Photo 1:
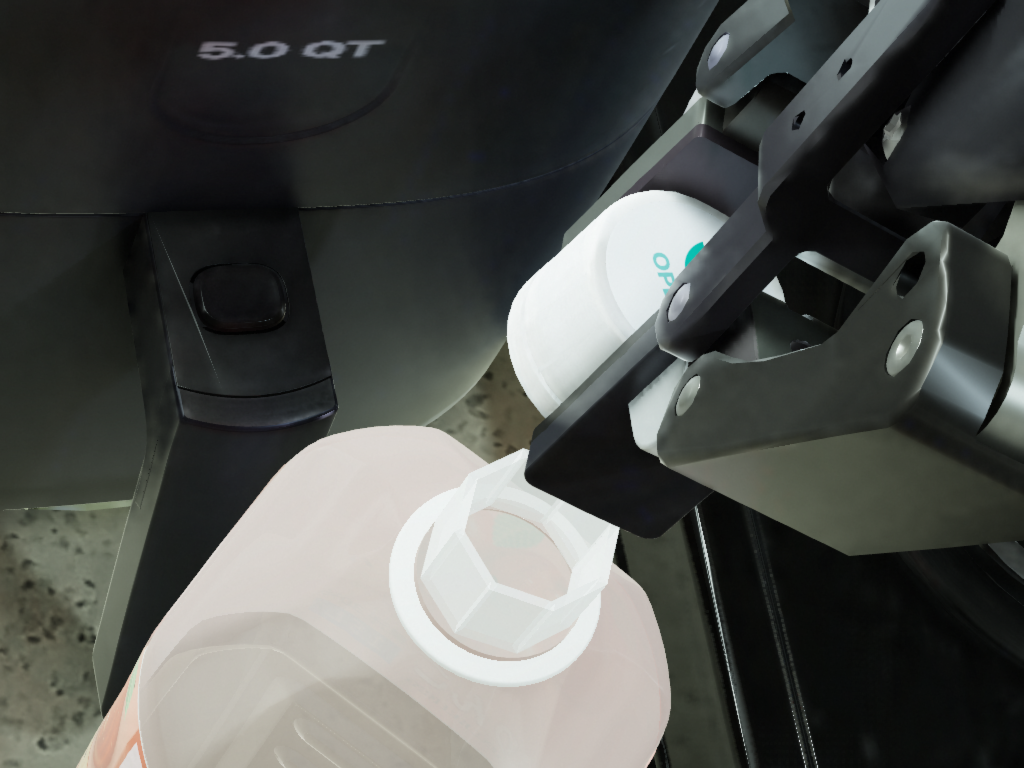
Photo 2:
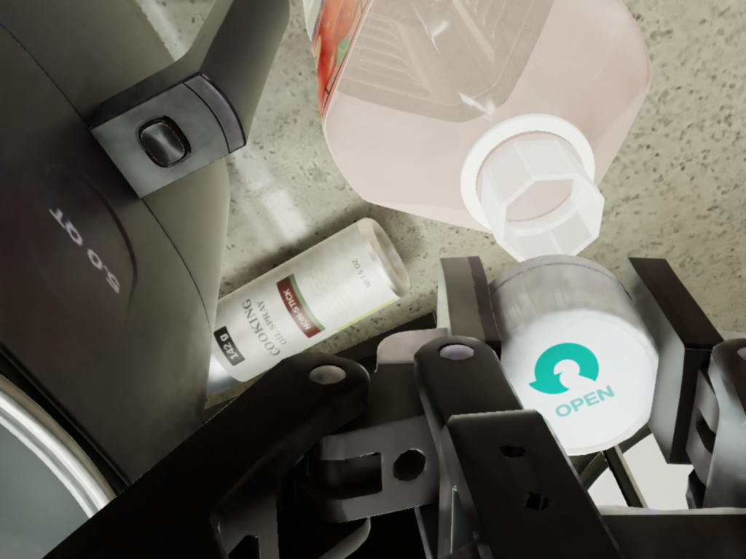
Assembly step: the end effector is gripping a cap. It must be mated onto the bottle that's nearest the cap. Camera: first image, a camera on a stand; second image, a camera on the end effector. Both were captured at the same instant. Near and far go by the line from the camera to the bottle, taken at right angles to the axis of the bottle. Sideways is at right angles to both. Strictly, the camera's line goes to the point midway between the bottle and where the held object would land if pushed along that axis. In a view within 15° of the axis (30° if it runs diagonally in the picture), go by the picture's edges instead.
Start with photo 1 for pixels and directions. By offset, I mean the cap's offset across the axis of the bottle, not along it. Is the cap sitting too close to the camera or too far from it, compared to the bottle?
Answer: Too far

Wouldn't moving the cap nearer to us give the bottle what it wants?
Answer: Yes

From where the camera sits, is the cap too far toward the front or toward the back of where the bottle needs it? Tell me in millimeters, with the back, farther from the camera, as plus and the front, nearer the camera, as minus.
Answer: +7.1 mm

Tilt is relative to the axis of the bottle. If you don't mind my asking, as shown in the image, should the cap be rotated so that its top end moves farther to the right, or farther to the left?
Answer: Its top end should move 5° farther to the left.

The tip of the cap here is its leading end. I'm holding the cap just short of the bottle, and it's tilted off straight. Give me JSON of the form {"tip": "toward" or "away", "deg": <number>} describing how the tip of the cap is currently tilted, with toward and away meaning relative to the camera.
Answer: {"tip": "toward", "deg": 11}

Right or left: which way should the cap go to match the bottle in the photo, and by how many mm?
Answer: Right, 6.7 mm

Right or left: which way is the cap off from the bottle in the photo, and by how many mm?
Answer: Left, 6.7 mm

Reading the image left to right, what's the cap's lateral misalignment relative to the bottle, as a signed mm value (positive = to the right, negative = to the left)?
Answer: -6.7 mm
